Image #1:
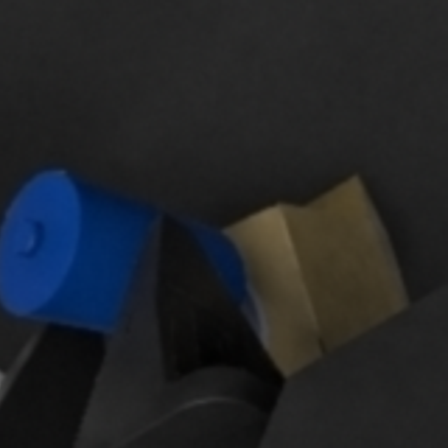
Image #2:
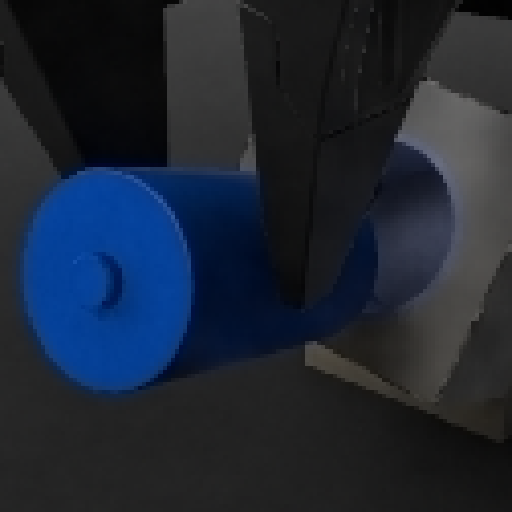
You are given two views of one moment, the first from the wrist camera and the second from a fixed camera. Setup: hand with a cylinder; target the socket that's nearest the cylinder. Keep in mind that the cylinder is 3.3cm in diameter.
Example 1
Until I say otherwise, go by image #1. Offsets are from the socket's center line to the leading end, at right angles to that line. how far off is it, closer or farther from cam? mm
closer, 3 mm
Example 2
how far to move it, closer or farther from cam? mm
farther, 3 mm
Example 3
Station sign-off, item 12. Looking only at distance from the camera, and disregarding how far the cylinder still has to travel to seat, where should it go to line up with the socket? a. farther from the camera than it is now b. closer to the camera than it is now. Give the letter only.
a
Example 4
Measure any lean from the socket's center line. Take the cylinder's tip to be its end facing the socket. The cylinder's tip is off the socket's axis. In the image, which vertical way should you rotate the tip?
Up
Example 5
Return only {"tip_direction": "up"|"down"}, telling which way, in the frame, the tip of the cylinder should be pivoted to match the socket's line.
{"tip_direction": "up"}
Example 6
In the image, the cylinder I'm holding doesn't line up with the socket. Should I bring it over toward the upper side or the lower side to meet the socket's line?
lower
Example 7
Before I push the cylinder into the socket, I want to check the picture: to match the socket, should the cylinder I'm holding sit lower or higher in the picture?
lower
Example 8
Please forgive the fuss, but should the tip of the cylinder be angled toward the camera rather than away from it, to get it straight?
No
